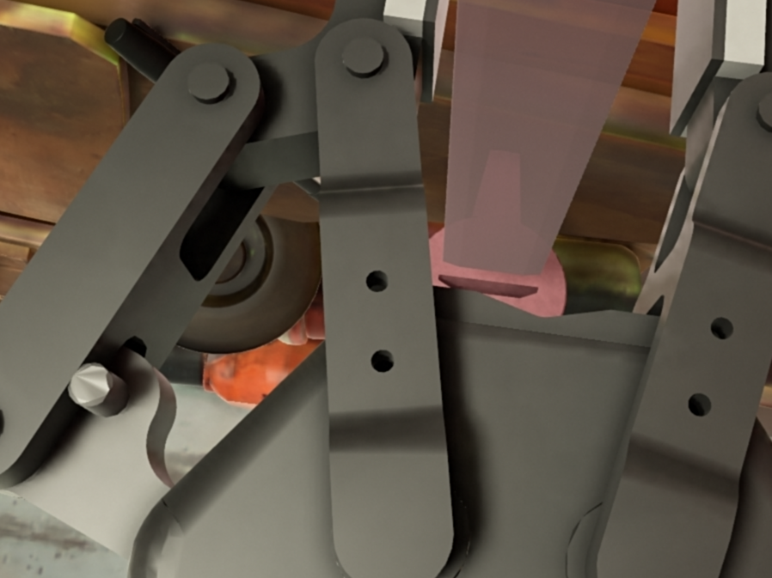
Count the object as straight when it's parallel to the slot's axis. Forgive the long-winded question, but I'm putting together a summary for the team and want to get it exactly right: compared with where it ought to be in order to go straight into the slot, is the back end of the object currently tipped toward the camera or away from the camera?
Toward

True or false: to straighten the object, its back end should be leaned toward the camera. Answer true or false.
false

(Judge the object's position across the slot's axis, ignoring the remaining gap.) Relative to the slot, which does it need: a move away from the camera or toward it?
away

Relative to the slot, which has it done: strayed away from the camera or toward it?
toward

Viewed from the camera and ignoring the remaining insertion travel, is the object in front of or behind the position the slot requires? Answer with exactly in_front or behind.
in_front
